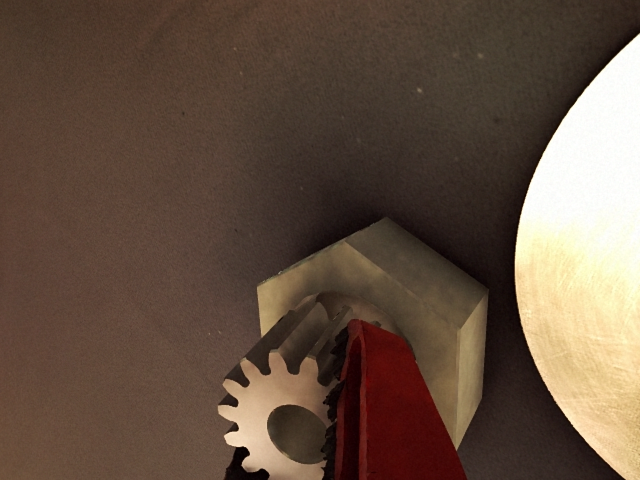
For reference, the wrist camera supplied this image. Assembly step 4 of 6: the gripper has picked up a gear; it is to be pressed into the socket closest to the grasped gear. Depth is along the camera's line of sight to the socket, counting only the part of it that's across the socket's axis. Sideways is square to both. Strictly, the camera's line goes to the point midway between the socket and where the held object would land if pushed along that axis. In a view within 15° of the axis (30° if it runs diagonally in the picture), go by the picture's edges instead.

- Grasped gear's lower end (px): (335, 373)
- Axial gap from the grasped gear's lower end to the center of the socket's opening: 5.8 mm
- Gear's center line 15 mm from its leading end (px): (315, 406)
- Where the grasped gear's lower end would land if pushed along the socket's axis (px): (346, 362)
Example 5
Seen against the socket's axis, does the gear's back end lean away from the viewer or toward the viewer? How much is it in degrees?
7 deg toward
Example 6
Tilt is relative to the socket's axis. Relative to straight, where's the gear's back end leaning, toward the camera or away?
It's leaning toward the camera.
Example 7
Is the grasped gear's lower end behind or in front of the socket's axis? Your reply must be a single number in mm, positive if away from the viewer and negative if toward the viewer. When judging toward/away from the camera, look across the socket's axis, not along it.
0.1
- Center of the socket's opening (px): (347, 363)
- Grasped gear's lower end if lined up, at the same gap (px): (336, 373)
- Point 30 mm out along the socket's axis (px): (283, 426)
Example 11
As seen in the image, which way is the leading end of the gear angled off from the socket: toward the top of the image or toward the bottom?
top
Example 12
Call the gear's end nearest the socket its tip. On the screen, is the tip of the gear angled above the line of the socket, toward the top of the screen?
Yes
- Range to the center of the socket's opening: 13.9 cm
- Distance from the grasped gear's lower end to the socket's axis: 0.3 mm
